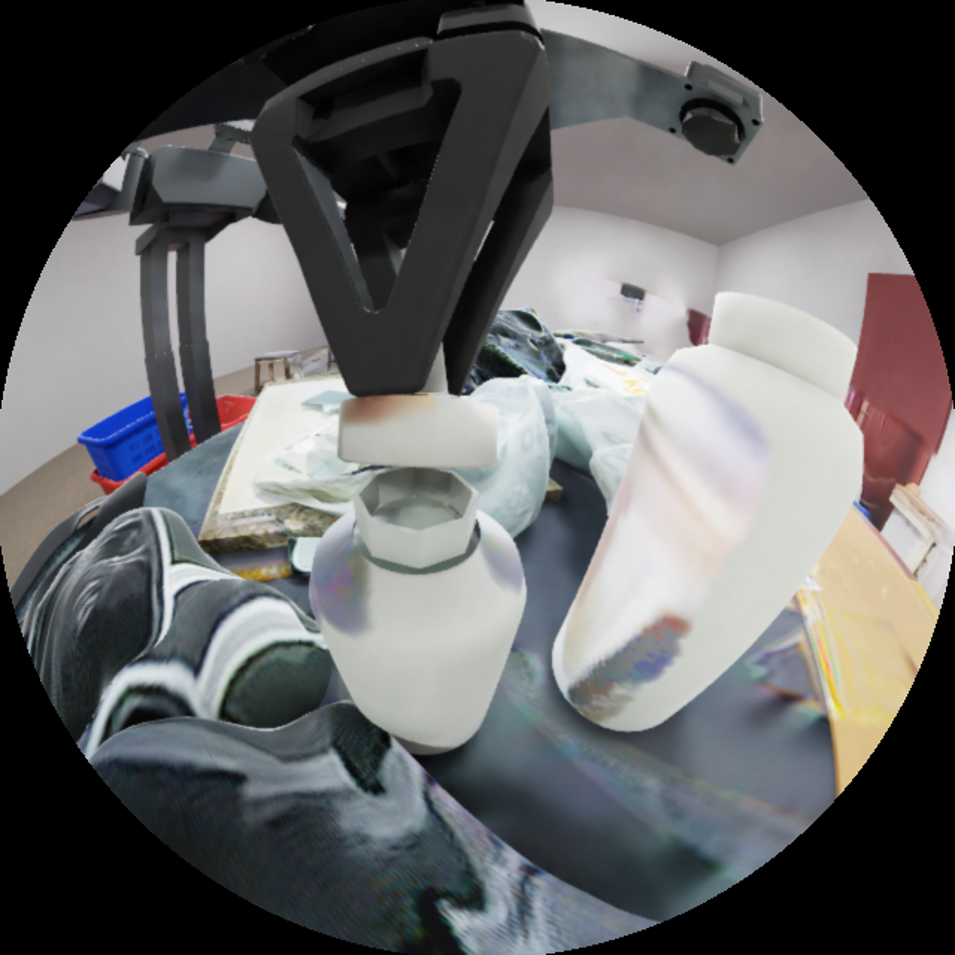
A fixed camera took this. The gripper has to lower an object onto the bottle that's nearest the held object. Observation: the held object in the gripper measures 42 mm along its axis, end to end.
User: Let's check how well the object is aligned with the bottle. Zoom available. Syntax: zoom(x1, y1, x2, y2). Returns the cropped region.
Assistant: zoom(320, 360, 550, 590)
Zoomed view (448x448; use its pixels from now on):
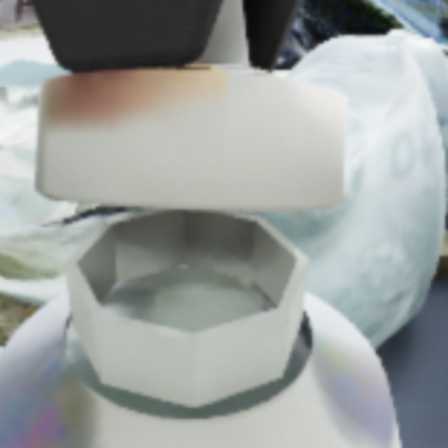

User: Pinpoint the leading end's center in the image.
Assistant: (188,200)

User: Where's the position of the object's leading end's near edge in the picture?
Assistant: (191,210)

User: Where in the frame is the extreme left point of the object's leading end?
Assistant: (38,195)

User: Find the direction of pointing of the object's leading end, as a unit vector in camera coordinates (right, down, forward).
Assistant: [-0.05, 0.99, 0.09]

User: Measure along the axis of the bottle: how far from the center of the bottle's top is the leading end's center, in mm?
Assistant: 8.7 mm

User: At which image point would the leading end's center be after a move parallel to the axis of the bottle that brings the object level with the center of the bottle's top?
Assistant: (188,261)

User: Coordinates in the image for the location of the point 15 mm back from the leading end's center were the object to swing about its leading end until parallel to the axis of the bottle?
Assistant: (190,80)

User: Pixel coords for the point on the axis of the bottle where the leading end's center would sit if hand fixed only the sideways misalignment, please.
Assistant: (187,199)

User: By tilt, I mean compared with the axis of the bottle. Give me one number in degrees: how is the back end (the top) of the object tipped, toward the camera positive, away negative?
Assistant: -25°

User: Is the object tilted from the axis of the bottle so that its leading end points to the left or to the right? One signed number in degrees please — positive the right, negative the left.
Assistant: -2

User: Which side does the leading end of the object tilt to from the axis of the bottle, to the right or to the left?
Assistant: Left
